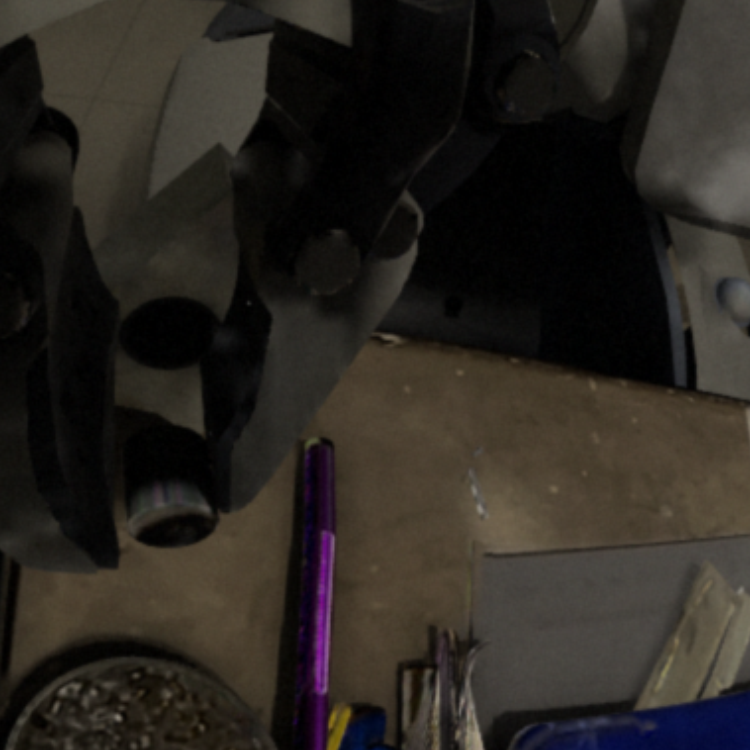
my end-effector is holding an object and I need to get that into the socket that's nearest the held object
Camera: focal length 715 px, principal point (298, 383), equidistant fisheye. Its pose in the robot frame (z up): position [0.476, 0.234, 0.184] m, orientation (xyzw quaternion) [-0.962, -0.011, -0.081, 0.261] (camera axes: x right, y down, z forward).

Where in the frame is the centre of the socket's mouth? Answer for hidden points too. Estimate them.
(171, 335)
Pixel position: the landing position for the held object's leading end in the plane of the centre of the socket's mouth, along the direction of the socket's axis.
(153, 322)
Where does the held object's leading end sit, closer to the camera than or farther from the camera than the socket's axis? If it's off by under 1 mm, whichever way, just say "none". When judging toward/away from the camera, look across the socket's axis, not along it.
Closer
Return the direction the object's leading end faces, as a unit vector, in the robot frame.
[-0.14, 0.96, -0.24]
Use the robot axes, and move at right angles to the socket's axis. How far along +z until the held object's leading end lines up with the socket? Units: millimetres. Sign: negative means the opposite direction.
-3.4
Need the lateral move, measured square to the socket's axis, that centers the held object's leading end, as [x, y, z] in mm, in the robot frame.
[3.7, -0.5, -3.4]
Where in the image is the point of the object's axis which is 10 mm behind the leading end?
(168, 497)
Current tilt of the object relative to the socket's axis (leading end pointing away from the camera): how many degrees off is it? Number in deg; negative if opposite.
-3
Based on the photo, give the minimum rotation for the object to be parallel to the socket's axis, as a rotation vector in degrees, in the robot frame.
[-2, 0, 0]
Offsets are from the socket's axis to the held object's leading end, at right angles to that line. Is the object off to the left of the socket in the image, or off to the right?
It's off to the left.
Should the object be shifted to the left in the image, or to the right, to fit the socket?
It should be shifted to the right.
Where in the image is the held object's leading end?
(164, 448)
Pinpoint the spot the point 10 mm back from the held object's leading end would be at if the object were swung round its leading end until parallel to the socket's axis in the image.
(168, 495)
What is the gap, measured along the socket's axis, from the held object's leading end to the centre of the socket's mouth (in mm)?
33.8
